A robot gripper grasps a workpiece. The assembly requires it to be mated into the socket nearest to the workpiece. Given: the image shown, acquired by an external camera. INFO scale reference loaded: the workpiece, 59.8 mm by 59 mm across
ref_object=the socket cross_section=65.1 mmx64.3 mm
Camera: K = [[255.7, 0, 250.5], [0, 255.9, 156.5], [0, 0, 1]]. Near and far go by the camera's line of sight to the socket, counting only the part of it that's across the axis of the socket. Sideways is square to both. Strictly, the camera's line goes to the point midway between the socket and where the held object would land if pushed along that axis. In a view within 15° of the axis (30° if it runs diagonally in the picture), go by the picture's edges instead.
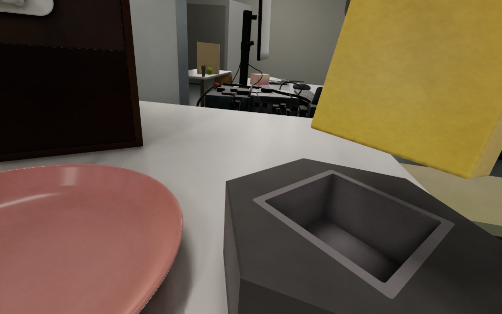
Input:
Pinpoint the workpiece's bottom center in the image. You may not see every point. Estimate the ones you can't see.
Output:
(398, 152)
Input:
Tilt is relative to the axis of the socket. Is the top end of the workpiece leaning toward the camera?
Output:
No
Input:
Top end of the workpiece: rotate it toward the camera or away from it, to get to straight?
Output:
Toward
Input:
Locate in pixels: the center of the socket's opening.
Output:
(350, 211)
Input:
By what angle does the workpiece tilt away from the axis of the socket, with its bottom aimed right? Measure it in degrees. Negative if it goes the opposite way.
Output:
-5
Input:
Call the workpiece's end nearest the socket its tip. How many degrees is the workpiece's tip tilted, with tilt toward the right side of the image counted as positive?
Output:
-5°
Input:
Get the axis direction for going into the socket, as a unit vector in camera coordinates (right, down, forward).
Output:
[-0.07, 0.92, 0.38]
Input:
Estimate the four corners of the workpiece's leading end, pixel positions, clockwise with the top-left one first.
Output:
(308, 127), (364, 138), (488, 176), (469, 180)
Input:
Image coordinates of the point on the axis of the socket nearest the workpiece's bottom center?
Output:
(367, 146)
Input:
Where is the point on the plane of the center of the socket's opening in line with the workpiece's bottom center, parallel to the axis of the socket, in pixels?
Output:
(377, 217)
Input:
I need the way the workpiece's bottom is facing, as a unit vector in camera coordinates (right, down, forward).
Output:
[-0.26, 0.94, 0.23]
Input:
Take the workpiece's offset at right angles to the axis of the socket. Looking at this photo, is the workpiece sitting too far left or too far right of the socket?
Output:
It's sitting too far right.
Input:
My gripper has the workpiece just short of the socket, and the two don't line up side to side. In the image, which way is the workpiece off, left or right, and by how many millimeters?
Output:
Right, 12.9 mm
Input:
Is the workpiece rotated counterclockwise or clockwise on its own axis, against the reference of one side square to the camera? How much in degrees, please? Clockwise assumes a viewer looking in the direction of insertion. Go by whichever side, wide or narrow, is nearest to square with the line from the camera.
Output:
Clockwise, 17 deg
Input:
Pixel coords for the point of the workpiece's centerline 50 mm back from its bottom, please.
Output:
(445, 36)
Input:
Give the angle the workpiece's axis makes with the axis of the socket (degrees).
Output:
14 deg
